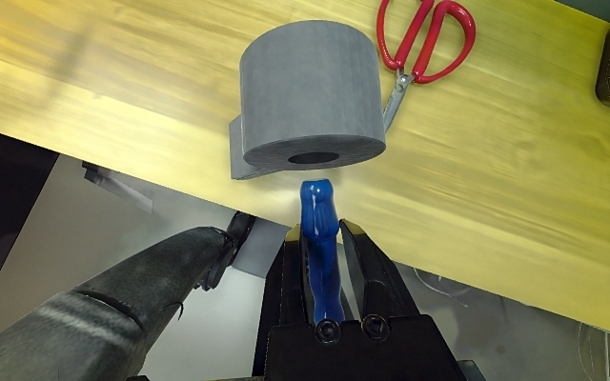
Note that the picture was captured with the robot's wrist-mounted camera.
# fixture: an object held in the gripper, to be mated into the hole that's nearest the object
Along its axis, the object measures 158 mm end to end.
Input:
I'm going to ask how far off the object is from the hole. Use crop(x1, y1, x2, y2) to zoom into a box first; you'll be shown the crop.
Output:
crop(210, 70, 450, 310)
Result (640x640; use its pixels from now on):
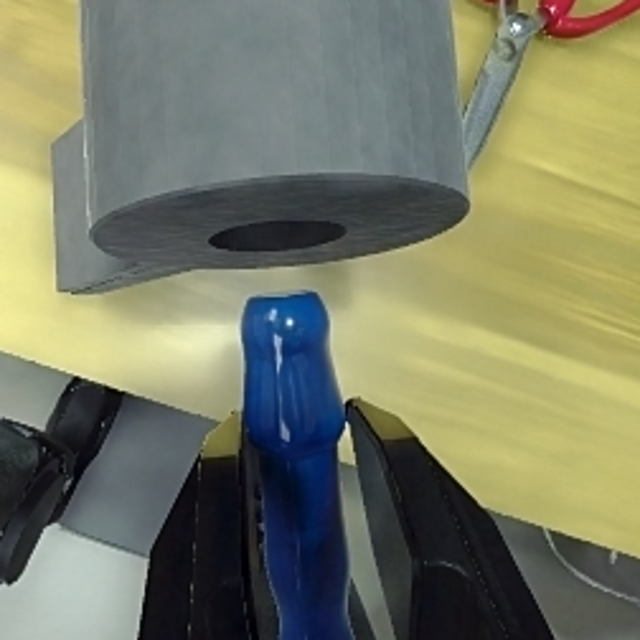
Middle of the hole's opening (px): [277, 237]
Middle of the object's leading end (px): [281, 293]
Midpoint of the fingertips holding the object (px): [293, 429]
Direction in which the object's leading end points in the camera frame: [-0.10, -0.99, -0.14]
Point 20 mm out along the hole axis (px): [284, 337]
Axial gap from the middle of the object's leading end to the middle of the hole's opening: 10.8 mm
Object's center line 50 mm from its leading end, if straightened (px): [299, 542]
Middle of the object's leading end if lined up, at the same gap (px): [281, 290]
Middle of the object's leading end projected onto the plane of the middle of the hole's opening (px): [278, 241]

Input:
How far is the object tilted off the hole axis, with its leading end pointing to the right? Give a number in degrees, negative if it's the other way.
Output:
-1

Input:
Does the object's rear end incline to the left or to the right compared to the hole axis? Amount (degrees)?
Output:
Right, 1°

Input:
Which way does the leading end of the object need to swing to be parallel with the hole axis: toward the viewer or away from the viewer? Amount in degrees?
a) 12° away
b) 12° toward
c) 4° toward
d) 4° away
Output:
a

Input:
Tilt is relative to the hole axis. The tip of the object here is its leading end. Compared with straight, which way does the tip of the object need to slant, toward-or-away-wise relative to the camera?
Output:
Away from the camera

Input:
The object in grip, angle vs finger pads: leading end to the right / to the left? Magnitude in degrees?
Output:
Left, 1°

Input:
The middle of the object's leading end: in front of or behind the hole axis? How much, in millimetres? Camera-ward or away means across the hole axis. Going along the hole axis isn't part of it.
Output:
Unclear from this view: probably between 5.0 mm in front and 6.0 mm behind. I'd look again from closer, or from another side.

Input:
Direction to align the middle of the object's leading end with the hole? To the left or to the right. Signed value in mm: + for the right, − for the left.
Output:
0.0
